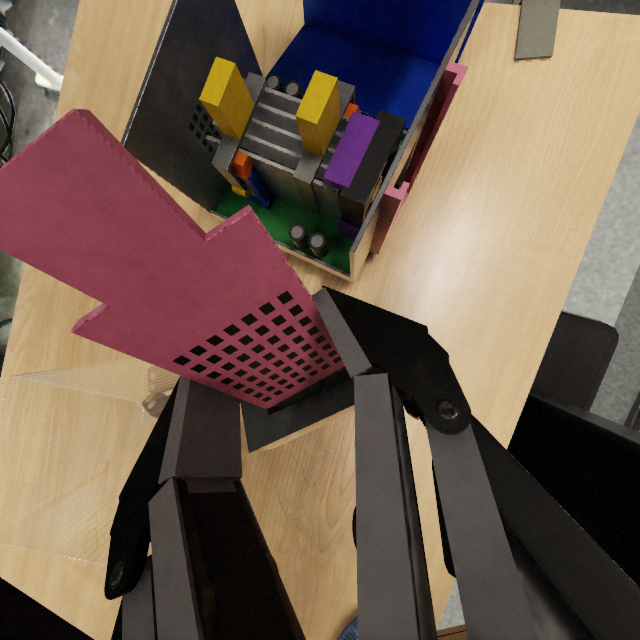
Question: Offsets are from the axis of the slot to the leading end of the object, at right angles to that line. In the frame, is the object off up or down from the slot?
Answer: up
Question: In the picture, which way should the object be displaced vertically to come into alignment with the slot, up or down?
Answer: Down
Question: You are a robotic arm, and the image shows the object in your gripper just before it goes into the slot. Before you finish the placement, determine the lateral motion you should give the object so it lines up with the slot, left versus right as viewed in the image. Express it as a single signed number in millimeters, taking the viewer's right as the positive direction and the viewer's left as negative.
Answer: -4.7 mm
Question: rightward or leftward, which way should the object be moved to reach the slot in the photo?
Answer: leftward
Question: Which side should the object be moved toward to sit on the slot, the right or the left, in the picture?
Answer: left
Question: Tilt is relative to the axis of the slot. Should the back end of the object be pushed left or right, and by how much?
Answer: Right, 13°
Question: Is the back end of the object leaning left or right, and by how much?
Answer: Left, 13°
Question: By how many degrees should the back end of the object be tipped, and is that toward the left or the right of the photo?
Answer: 13°, toward the right.
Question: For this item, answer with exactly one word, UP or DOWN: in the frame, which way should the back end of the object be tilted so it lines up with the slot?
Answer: DOWN
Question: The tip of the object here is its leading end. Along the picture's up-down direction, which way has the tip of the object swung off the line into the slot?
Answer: Downward
